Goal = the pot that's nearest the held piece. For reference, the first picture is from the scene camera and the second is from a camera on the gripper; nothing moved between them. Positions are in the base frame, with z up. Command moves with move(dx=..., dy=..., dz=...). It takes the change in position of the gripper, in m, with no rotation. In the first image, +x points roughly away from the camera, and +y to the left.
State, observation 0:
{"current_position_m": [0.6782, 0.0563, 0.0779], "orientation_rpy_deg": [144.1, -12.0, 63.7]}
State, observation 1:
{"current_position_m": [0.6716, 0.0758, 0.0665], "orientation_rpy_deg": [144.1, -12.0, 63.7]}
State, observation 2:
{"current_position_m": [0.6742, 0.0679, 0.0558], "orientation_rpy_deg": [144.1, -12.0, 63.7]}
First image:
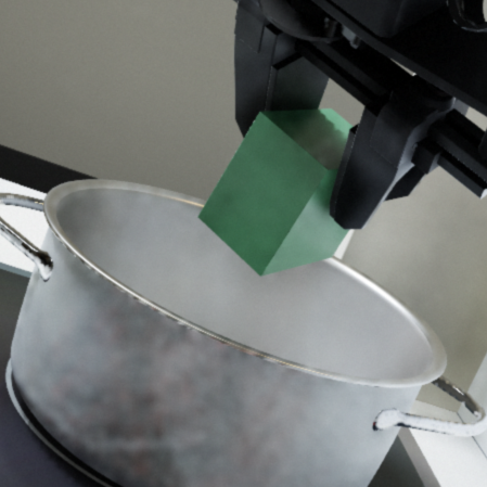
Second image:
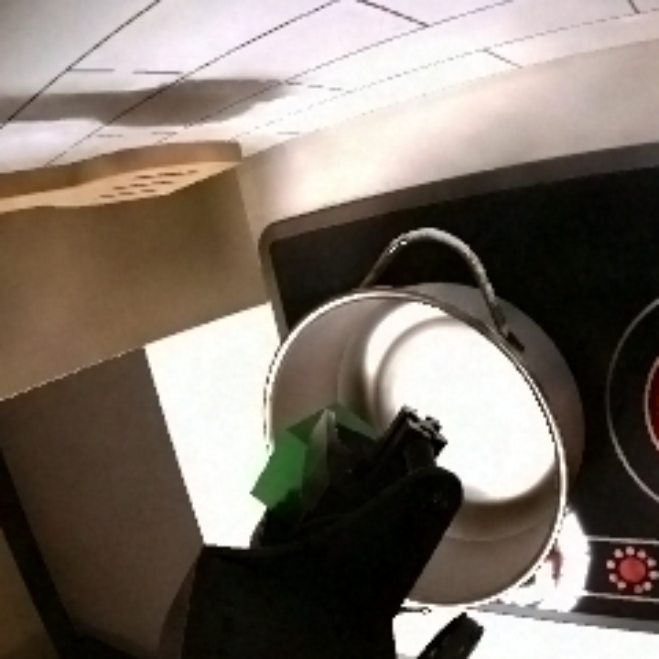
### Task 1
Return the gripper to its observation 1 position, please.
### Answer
move(dx=-0.0026, dy=0.0079, dz=0.0107)
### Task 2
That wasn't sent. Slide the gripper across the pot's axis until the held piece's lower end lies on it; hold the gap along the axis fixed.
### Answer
move(dx=-0.0084, dy=0.0008, dz=0.0000)
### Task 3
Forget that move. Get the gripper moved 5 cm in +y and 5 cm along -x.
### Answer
move(dx=-0.0500, dy=0.0500, dz=0.0000)
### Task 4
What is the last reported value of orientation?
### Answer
[144.1, -12.0, 63.7]
